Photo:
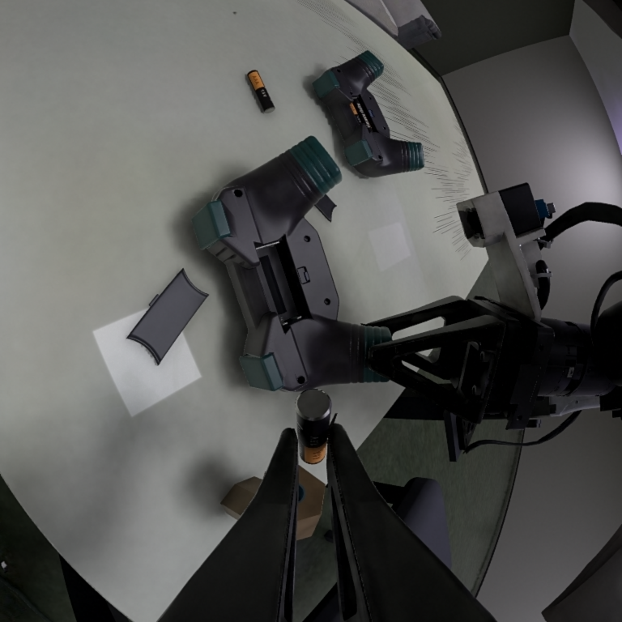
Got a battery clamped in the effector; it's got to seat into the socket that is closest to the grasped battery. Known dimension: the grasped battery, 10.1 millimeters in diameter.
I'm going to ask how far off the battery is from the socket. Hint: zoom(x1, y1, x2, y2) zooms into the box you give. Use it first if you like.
zoom(200, 370, 380, 550)
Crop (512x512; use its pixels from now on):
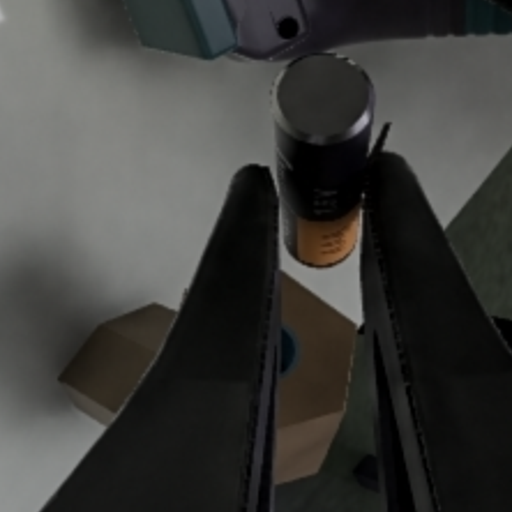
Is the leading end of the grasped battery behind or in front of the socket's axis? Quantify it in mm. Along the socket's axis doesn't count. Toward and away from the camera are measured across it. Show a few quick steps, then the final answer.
Leading end at (319, 237), socket at (261, 349)
Gap along the axis ≈ 31.0 mm
Pushed straight in, it lands at (292, 339)
Its miss has a component of 15.9 px away from the viewer
Scale that way ≈ 5.19 px/mm
Offset = 15.9 / 5.19 = 3.1 mm
So: behind, 3.1 mm
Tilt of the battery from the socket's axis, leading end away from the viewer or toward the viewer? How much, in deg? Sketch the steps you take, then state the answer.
If it were straight, the battery would be seen about 35° from end-on
It's seen about 18° from end-on
Its back end leans 35 - 18 = 17° toward the viewer, so its leading end points away from the viewer
So: away, 17 degrees
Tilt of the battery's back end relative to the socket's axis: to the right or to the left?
left
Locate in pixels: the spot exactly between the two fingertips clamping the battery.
(319, 191)
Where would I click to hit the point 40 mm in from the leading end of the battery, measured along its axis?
(322, 114)
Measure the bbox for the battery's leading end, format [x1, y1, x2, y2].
[284, 205, 355, 270]
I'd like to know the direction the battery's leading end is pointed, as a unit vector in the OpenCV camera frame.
[0.00, 0.69, 0.72]
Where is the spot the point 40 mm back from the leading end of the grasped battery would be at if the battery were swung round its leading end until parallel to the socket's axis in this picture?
(372, 29)
